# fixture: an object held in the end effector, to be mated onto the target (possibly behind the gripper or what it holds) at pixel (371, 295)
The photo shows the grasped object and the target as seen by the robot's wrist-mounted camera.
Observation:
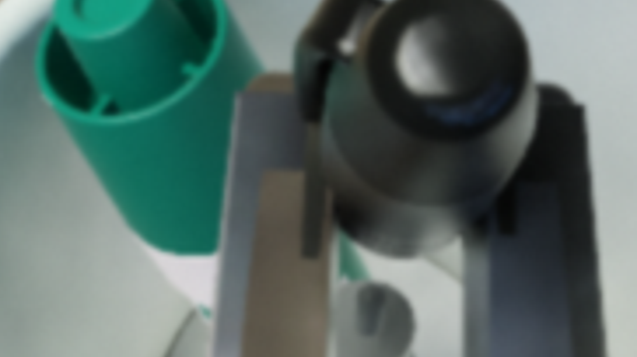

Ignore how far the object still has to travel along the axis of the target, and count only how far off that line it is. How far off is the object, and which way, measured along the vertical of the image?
5.8 mm toward the top

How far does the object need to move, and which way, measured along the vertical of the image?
5.8 mm toward the bottom

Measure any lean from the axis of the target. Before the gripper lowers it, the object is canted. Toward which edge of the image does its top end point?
Left

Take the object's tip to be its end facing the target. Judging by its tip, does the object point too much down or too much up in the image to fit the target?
up

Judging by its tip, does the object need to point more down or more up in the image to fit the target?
down

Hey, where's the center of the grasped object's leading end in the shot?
(403, 178)

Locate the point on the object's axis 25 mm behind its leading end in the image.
(419, 133)

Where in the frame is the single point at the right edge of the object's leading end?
(484, 179)

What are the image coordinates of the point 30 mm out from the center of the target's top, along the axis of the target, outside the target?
(392, 227)

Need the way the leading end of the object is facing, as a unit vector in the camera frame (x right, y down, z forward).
[-0.06, 0.17, 0.98]

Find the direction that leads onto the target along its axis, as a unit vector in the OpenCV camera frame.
[-0.09, 0.29, 0.95]

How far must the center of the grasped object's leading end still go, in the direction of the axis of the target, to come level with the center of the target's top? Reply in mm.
Hard to tell when looking along the axis: roughly 14 to 28 mm. A look from the side would help.

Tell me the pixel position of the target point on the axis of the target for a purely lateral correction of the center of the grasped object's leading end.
(384, 254)

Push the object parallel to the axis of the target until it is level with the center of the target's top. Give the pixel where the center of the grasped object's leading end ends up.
(388, 230)

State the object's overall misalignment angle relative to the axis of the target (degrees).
7.5
